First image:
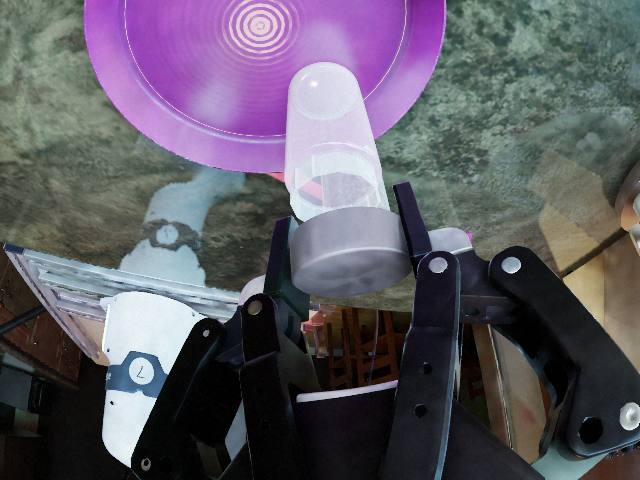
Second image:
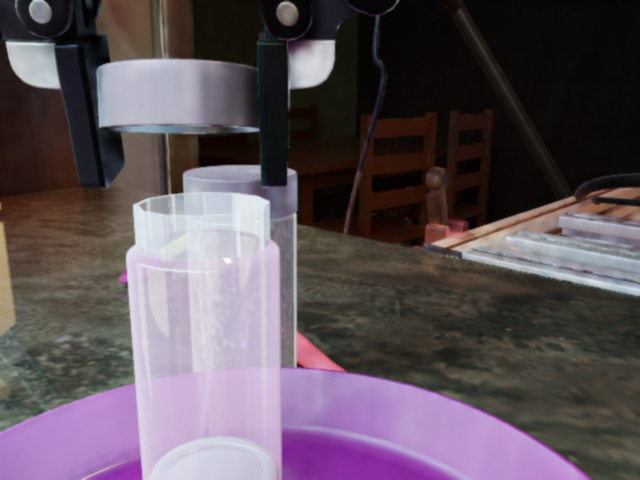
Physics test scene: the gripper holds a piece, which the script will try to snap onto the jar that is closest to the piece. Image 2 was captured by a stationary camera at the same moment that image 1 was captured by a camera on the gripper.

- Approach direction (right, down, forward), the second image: [-0.01, 0.97, 0.24]
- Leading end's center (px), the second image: (185, 129)
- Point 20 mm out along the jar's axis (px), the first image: (340, 243)
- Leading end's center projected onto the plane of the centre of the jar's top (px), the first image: (343, 198)
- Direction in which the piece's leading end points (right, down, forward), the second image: [0.00, 0.99, 0.13]
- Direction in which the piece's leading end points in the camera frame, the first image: [-0.10, -0.88, 0.47]
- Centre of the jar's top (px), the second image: (202, 203)
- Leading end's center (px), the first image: (348, 239)
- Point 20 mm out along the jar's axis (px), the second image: (199, 129)
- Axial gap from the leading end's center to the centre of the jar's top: 20.0 mm
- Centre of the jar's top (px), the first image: (336, 202)
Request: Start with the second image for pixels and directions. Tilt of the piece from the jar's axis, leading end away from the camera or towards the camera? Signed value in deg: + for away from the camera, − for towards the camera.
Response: -7
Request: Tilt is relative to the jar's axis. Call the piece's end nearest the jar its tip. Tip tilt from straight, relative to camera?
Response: 7° toward the camera.
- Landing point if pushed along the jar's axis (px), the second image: (188, 204)
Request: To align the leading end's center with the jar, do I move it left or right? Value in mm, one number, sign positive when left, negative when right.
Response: -3.8
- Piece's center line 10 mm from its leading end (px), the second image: (183, 91)
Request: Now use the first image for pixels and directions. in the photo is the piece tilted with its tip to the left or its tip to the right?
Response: left
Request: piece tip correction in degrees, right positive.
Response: 2
